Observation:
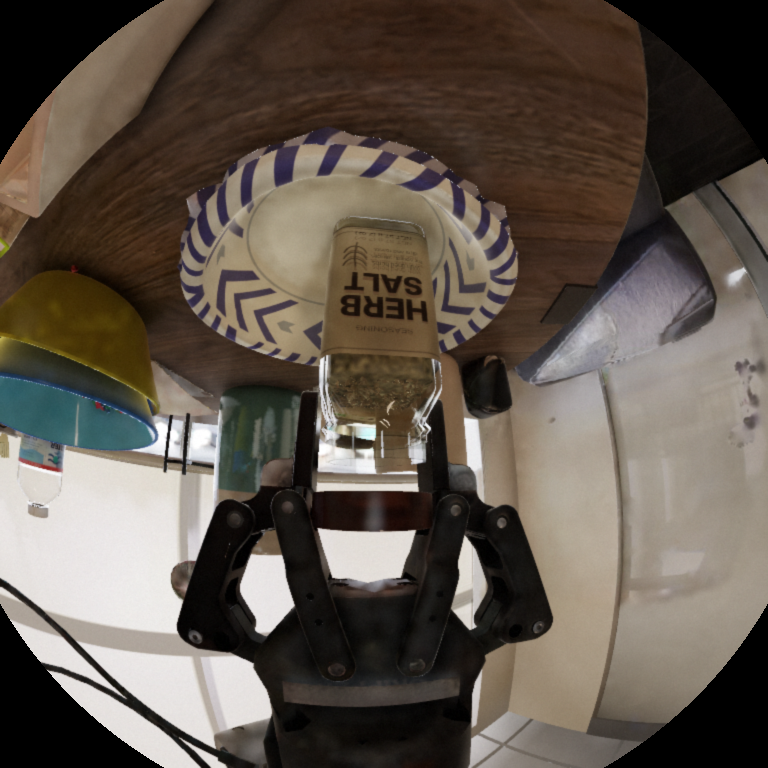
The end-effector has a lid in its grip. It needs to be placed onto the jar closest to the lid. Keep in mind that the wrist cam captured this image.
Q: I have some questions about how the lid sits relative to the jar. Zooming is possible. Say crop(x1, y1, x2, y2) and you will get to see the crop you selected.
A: crop(250, 360, 470, 580)
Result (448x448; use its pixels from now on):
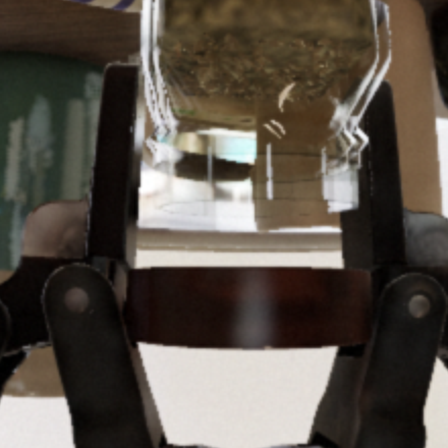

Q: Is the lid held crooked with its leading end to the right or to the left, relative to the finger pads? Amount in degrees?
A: 0 degrees

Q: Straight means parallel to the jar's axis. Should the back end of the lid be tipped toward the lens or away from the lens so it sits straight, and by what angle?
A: Away from the lens, 4°

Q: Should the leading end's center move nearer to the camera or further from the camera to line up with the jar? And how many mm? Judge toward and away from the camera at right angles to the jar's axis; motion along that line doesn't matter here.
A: Unclear from this view: somewhere between 15.0 mm nearer and 3.0 mm further. I'd look again from closer, or from another side.
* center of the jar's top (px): (257, 209)
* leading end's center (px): (248, 274)
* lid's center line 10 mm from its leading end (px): (248, 330)
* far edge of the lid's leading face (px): (249, 280)
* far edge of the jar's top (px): (257, 217)
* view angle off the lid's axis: 87 degrees
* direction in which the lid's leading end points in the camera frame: [0.00, -0.91, 0.41]
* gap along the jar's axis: 11.8 mm
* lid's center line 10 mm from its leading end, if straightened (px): (249, 329)
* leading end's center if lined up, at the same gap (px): (258, 274)
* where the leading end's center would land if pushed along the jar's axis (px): (247, 209)
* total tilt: 4 degrees
